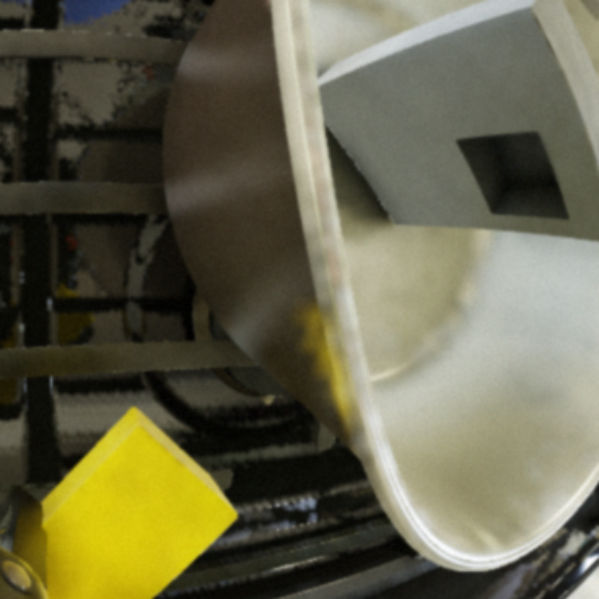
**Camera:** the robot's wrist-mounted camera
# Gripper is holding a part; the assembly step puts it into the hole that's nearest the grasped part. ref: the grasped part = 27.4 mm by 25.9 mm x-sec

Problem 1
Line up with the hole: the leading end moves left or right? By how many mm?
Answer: right, 18.6 mm
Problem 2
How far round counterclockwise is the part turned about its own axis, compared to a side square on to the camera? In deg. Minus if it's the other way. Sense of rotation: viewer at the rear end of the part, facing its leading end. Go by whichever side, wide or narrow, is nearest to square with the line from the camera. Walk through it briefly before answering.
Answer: Across its leading end, its midline runs from (136,413) to (223,493)
Square to the camera, that would run from (137,412) to (226,497)
So it's rolled about 15° clockwise
Final answer: -15
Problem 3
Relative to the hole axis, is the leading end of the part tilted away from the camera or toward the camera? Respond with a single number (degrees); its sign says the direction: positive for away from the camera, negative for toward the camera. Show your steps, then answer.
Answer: If it were straight, the part would be seen about 97° from end-on
It's seen about 94° from end-on
Its rear end leans 97 - 94 = 3° toward the camera, so its leading end points away from the camera
Final answer: 3
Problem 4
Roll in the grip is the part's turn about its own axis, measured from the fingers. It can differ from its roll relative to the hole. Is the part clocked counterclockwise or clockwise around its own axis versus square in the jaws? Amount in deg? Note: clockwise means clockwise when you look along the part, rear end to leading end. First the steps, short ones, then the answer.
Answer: Across its leading end, its midline runs from (136,413) to (223,493)
Square in the fingers, that would run from (137,415) to (221,491)
So it's rolled about 7° counterclockwise
Final answer: counterclockwise, 7°
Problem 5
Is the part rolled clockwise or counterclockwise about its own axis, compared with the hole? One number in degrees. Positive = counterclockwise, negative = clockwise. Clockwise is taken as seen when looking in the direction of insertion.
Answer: 16
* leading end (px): (181,455)
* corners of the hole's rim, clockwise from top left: (455,139), (537,130), (569,219), (491,214)
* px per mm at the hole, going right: 3.7
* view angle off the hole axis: 44°
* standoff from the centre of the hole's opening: 112.3 mm
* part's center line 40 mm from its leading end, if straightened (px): (58,575)
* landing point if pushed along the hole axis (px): (462,129)
